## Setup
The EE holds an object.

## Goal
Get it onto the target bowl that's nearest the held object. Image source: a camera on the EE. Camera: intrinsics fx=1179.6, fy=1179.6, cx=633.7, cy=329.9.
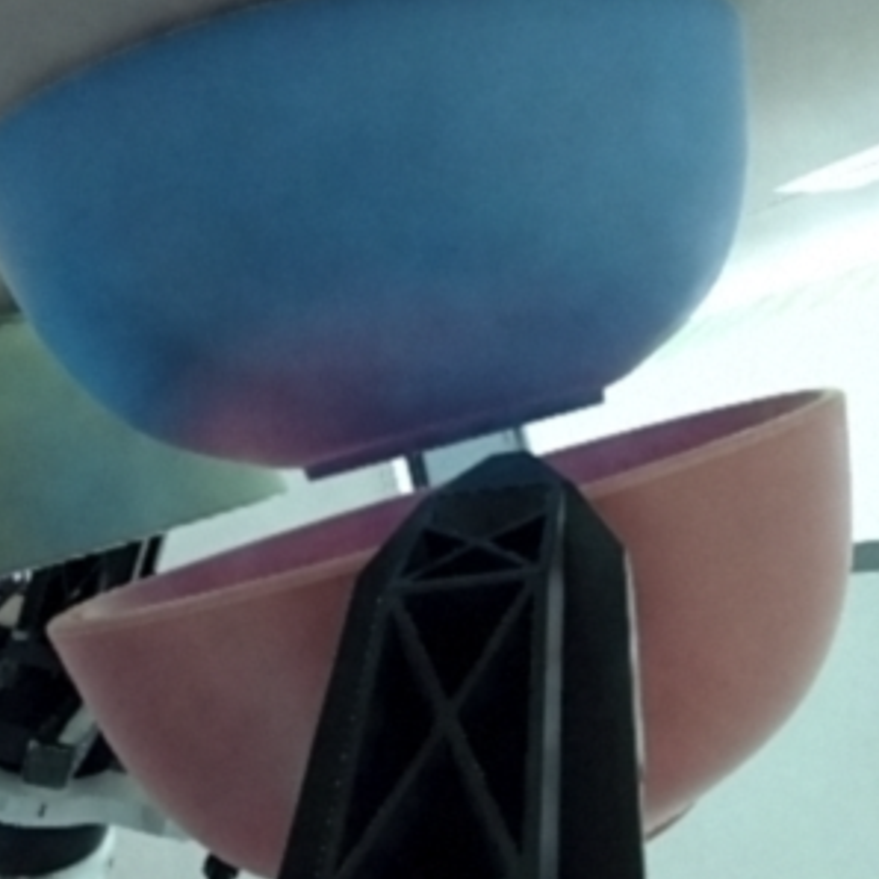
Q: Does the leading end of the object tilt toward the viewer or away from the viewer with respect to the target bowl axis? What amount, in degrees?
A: 1 deg toward
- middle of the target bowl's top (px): (460, 442)
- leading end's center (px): (466, 490)
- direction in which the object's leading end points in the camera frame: [-0.27, -0.96, 0.04]
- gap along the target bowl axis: 8.2 mm
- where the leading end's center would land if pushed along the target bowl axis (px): (454, 444)
